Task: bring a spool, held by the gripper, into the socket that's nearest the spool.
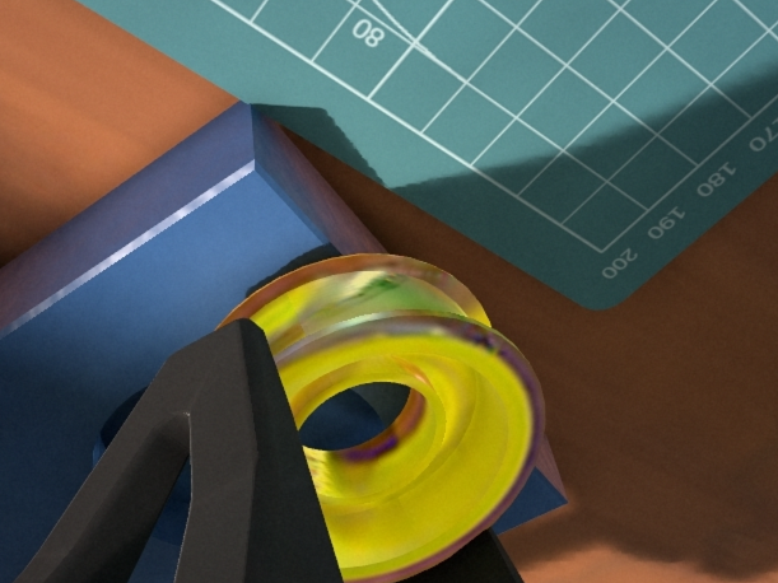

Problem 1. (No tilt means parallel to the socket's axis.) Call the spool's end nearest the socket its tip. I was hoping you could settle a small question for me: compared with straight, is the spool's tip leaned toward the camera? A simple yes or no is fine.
No
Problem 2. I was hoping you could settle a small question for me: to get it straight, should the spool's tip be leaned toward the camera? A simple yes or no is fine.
Yes
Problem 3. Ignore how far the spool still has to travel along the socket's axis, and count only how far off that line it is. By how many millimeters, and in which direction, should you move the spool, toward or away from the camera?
24.0 mm away from the camera
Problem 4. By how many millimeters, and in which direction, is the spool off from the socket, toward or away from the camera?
24.0 mm toward the camera
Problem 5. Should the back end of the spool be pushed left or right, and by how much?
Left, 11°
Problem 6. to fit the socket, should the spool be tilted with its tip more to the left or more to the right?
right
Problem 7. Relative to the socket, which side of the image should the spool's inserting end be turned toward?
Right
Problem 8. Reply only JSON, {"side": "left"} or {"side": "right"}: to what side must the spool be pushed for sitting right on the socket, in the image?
{"side": "left"}
